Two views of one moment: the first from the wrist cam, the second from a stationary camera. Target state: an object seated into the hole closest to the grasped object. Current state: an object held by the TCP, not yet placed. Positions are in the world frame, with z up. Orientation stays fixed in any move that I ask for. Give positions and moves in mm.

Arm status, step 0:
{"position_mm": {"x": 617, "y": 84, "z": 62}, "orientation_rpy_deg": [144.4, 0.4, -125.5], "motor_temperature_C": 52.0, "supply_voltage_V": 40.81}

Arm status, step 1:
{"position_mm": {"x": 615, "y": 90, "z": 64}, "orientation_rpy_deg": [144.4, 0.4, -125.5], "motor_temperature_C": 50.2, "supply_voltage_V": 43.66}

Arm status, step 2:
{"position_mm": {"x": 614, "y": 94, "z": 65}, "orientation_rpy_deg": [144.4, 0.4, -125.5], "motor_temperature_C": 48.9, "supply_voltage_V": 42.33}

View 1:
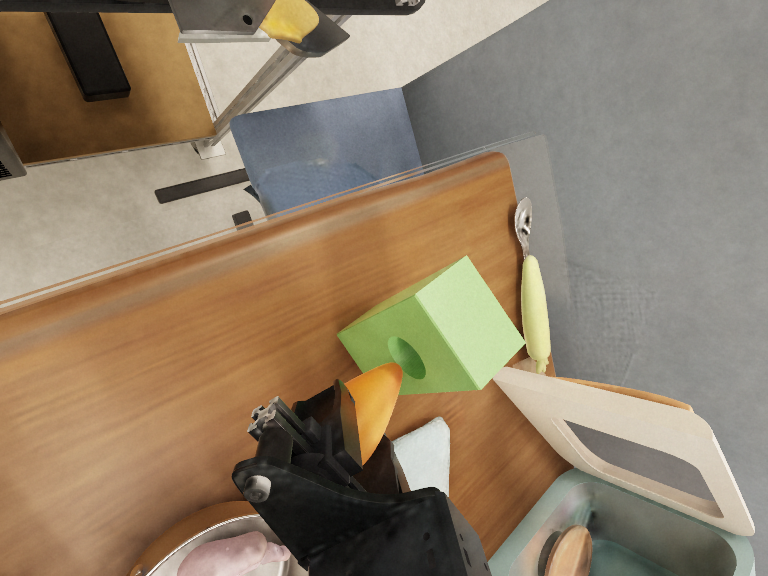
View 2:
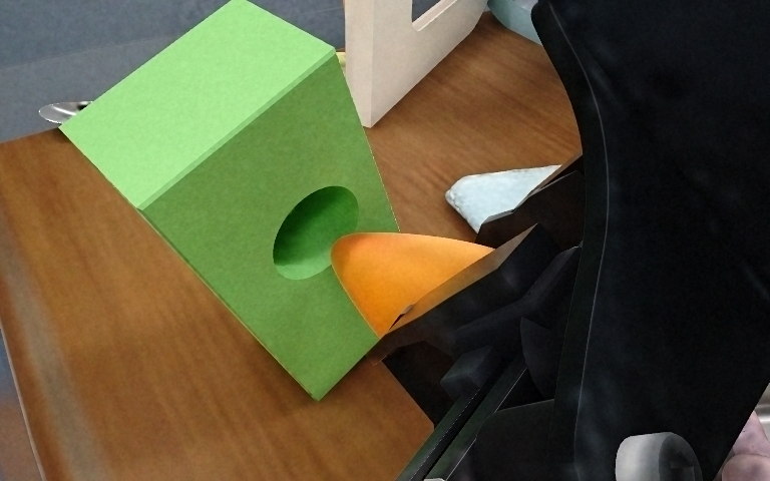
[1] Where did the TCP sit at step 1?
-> {"x": 615, "y": 90, "z": 64}
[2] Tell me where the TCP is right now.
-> {"x": 614, "y": 94, "z": 65}
